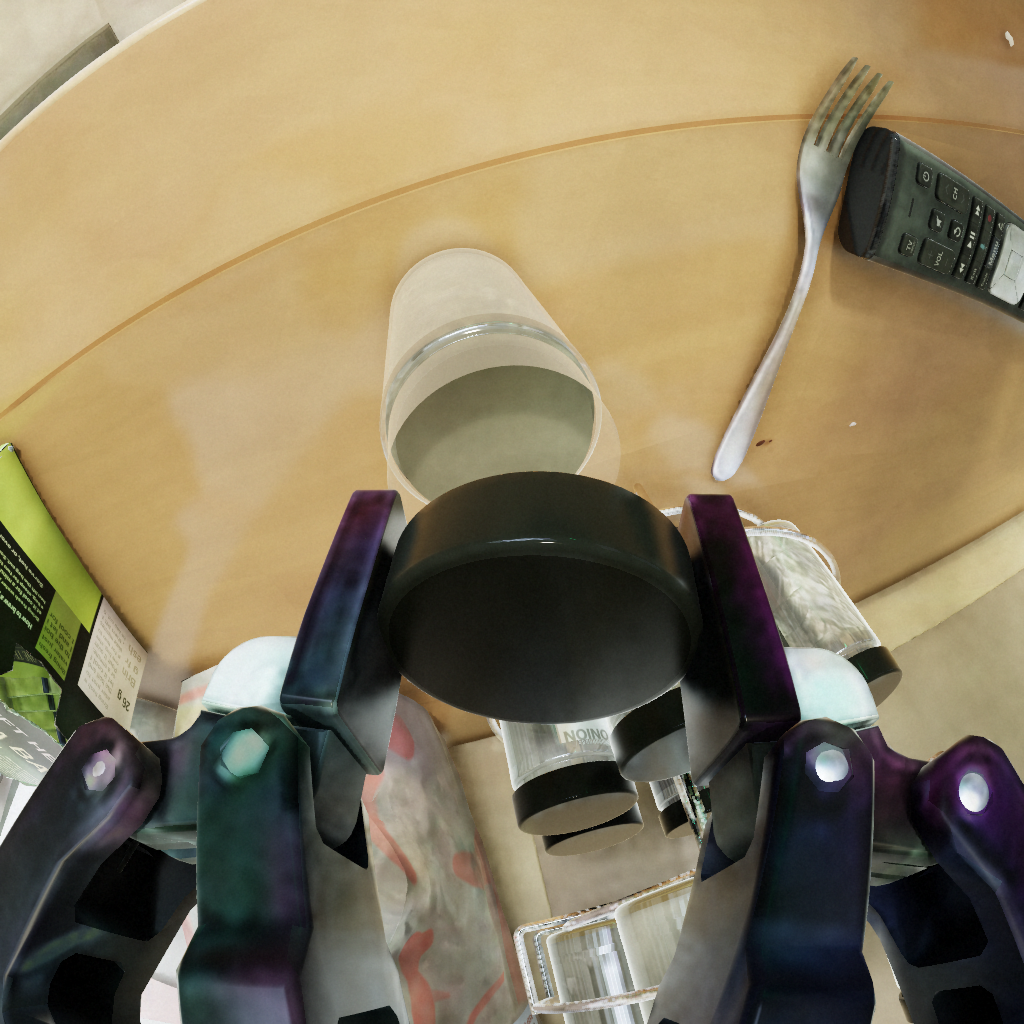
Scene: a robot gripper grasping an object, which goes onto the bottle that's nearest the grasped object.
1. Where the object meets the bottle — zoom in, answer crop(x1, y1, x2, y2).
crop(310, 220, 890, 800)
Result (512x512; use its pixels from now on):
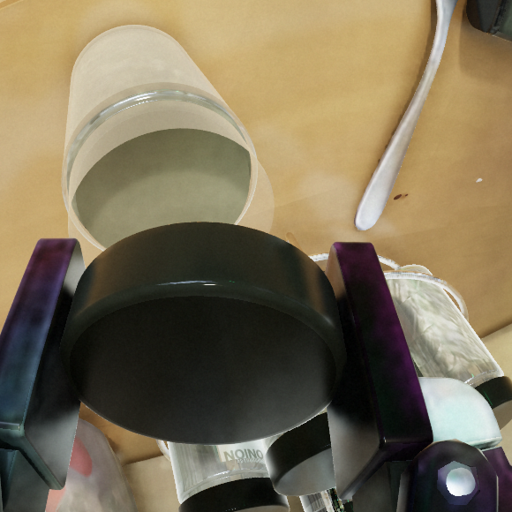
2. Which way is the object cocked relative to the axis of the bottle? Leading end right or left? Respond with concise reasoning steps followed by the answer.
Leading end at [204, 325]
10 mm back along its center line: [202, 374]
If it were straight, that would be at [218, 371]
The difference has a component of 15.8 px left
At about 6.38 px/mm, that's 15.8 / 6.38 = 2.5 mm
Its rear end leans asin(2.5 / 10) = 14° that way, so its leading end points right
=> Right
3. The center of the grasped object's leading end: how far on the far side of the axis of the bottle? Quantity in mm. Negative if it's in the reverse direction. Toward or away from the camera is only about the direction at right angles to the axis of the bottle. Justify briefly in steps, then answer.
Leading end at [204, 325], bottle at [164, 193]
Gap along the axis ≈ 30.1 mm
Pushed straight on, it lands at [175, 225]
Its miss has a component of 33.5 px away from the camera
Scale that way ≈ 3.86 px/mm
Offset = 33.5 / 3.86 = 8.7 mm
=> +8.7
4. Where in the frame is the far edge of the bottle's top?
[183, 258]
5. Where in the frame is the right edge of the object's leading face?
[336, 311]
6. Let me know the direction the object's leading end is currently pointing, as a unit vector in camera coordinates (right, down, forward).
[0.07, -0.67, 0.74]
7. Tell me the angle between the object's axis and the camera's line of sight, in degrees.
51
